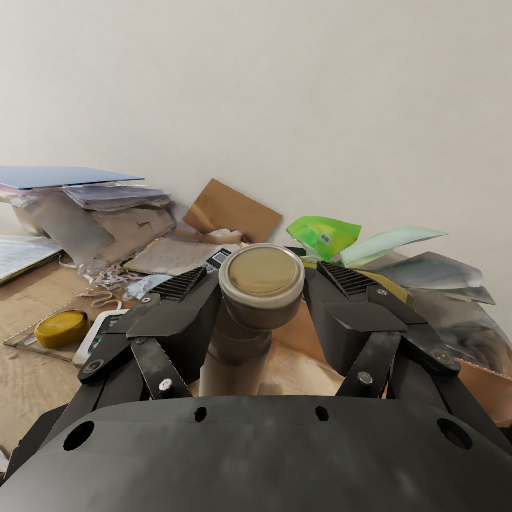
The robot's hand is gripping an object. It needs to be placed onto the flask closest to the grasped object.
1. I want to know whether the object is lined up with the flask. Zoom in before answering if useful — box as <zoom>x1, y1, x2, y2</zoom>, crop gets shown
<zoom>130, 210, 320, 400</zoom>
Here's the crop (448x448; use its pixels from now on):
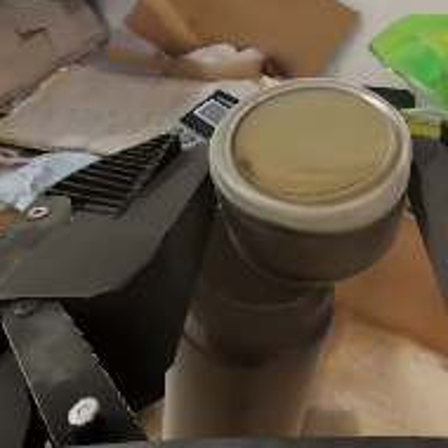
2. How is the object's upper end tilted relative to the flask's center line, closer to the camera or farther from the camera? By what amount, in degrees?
14 deg closer
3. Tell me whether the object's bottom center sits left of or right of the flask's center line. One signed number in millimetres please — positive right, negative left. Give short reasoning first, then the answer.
Bottom at (314, 205), flask at (261, 248)
Gap along the axis ≈ 14.7 mm
Pushed straight on, it lands at (307, 236)
Its miss has a component of 43.0 px right
Scale that way ≈ 2.76 px/mm
Offset = 43.0 / 2.76 = 15.6 mm
Answer: +15.6
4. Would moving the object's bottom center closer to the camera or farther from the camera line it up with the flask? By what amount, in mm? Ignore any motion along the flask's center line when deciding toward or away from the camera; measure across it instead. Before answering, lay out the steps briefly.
Bottom at (314, 205), flask at (261, 248)
Gap along the axis ≈ 14.7 mm
Pushed straight on, it lands at (307, 236)
Its miss has a component of 20.5 px farther from the camera
Scale that way ≈ 2.01 px/mm
Offset = 20.5 / 2.01 = 10.2 mm
Answer: 10.2 mm closer
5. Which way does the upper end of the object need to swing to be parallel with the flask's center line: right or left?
Right
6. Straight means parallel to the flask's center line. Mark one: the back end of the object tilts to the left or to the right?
left
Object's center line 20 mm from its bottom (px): (311, 166)
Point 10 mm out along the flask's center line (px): (264, 226)
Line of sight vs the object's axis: 39 deg
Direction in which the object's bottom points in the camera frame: [0.07, 0.79, 0.62]
